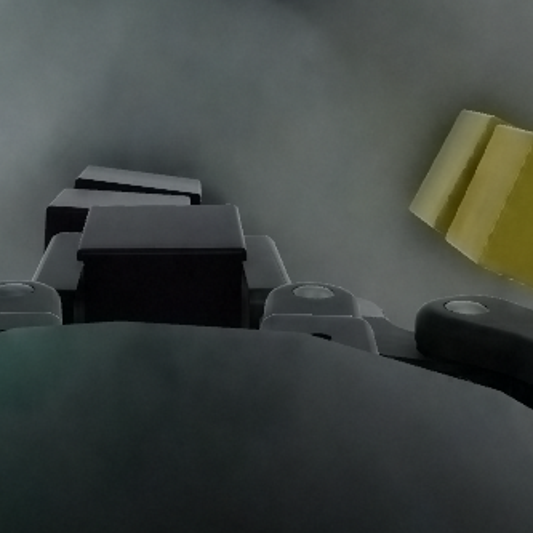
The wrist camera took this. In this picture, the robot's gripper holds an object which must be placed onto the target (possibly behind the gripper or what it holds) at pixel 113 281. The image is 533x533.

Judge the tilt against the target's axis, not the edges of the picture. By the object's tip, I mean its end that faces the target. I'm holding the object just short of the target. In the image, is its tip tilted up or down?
Up
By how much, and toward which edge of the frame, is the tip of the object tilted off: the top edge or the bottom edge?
7° toward the top edge
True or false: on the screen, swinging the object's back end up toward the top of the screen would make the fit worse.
False
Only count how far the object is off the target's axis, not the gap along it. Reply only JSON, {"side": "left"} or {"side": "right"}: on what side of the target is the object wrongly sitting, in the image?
{"side": "right"}
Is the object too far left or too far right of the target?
right
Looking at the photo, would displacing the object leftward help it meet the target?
Yes
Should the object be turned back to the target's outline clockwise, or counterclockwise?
clockwise
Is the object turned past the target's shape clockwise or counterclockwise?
counterclockwise
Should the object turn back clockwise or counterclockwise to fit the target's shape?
clockwise
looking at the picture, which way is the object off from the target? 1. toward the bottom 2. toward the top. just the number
2
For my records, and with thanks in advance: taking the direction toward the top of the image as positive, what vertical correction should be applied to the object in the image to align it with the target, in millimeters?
-2 mm
